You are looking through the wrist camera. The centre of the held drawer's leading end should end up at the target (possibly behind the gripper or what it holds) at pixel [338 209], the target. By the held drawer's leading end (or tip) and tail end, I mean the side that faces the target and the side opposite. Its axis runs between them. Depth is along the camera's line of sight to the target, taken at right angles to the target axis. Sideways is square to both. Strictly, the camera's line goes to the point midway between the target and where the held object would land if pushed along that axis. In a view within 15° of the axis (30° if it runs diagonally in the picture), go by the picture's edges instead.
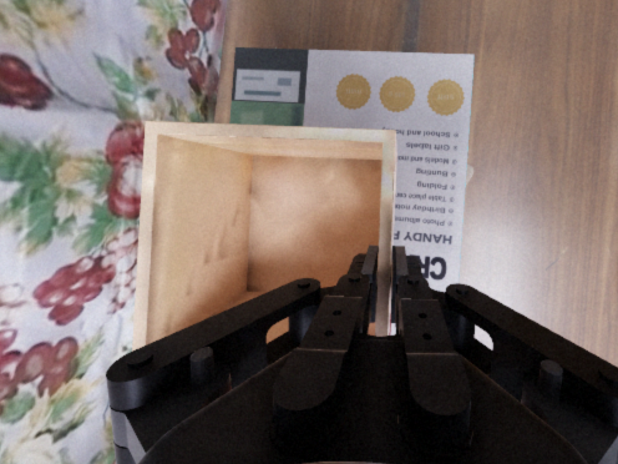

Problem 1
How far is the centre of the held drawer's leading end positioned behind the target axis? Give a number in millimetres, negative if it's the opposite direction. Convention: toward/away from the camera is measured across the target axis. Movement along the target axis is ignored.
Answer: 9.2

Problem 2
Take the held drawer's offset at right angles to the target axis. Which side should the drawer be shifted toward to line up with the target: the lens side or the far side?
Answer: the lens side

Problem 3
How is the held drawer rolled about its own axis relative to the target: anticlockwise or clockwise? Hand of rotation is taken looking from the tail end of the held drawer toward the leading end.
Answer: anticlockwise

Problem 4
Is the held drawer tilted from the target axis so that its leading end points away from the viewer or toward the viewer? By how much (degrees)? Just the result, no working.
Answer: away, 4°
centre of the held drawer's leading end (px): [318, 231]
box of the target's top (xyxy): [211, 46, 475, 387]
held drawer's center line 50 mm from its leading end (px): [294, 244]

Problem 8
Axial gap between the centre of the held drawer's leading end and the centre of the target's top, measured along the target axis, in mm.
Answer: Can't tell exactly at this size: about 14 to 41 mm. A closer look would settle it.
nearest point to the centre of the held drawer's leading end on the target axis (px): [324, 213]
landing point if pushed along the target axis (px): [333, 224]
